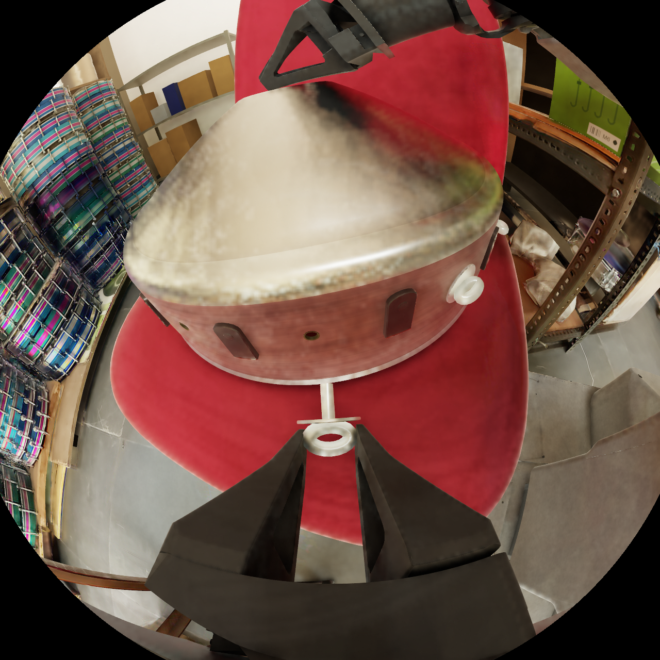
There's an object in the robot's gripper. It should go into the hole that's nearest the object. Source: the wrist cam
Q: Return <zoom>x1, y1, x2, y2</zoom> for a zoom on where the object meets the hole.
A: <zoom>230, 290, 400, 460</zoom>
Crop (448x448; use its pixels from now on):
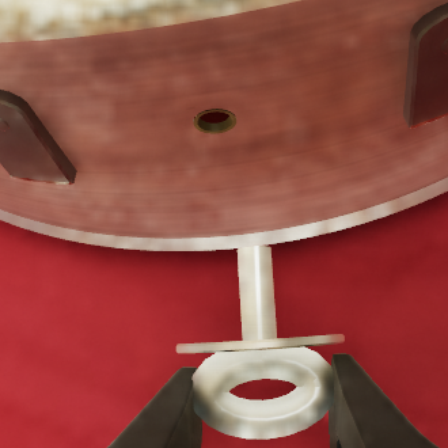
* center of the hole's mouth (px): (215, 122)
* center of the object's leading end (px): (254, 248)
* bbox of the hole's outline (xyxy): [198, 112, 232, 131]
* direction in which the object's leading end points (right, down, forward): [-0.06, -0.94, 0.34]
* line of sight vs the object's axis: 82°
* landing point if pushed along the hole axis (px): (243, 122)
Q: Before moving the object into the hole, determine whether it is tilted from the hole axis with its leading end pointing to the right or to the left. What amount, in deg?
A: 1° right
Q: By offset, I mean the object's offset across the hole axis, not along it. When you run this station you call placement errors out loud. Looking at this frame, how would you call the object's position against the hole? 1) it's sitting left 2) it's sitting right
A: 2
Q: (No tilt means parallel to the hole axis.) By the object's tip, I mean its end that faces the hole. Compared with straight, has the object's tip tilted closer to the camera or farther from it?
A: Closer to the camera.
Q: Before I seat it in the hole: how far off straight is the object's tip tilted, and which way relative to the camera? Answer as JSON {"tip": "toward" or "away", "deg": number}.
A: {"tip": "toward", "deg": 14}
